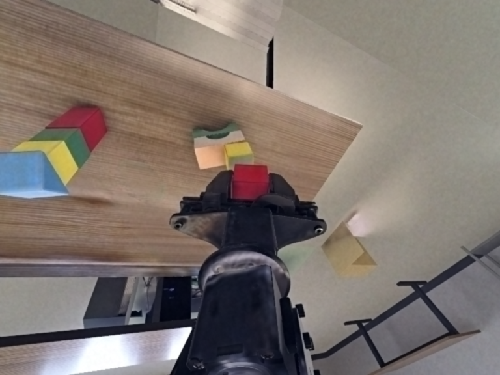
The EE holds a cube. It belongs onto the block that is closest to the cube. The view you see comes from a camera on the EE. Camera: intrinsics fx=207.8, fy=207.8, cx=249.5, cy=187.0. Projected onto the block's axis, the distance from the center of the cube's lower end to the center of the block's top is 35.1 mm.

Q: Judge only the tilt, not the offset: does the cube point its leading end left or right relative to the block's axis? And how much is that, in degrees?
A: right, 12°

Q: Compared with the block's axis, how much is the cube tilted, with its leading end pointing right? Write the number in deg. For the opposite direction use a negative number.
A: 12

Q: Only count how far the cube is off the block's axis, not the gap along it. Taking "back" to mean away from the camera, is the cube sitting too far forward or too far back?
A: too far forward

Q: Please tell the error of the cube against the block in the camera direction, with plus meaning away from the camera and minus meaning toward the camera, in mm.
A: -8.3 mm

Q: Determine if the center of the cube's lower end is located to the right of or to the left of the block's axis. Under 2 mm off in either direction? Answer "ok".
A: right

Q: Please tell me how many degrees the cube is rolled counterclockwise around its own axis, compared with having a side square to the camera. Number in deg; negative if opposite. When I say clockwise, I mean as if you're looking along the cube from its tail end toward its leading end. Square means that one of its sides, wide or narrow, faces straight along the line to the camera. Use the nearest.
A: -2

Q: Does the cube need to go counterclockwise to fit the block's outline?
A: Yes

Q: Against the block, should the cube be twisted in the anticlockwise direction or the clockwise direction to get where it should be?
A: anticlockwise

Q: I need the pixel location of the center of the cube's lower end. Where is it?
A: [250, 177]

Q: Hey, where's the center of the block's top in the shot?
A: [241, 166]

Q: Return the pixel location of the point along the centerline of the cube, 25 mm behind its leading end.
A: [250, 192]

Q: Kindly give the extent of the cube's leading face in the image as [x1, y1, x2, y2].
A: [234, 163, 267, 189]

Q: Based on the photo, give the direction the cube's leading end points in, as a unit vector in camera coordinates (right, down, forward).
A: [0.01, -0.57, 0.82]

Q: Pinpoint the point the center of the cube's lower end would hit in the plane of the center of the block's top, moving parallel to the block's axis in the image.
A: [243, 159]
